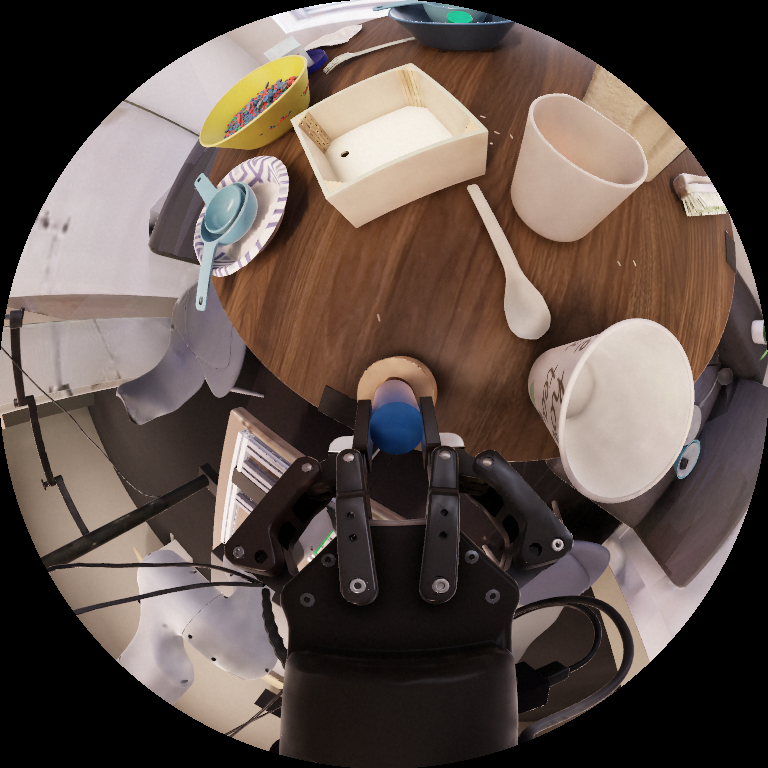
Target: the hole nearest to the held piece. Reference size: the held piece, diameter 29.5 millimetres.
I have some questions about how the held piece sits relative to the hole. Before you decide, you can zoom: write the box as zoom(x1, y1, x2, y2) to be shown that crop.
zoom(340, 350, 470, 480)
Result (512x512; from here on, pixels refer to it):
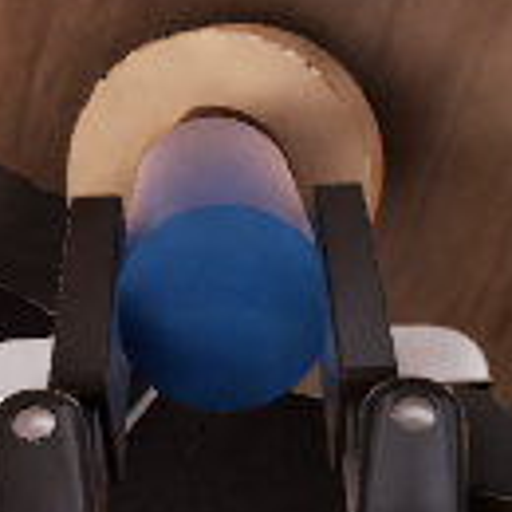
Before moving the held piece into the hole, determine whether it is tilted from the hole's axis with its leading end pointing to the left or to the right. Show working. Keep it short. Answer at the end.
Leading end at (213, 194)
50 mm back along its center line: (222, 288)
If it were straight, that would be at (128, 263)
The difference has a component of 90.4 px to the right
At about 6.84 px/mm, that's 90.4 / 6.84 = 13.2 mm
Its back end leans asin(13.2 / 50) = 15° that way, so its leading end points to the left
=> Left
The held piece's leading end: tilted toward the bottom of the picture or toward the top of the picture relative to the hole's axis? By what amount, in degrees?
Up, 4 deg
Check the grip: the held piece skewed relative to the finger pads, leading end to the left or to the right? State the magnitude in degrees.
Left, 1 deg
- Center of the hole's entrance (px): (212, 188)
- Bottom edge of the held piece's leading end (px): (212, 269)
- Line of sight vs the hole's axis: 18 deg
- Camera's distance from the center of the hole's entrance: 20.2 cm
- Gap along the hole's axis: 6.4 mm
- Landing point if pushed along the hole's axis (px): (221, 188)
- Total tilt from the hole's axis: 16 deg
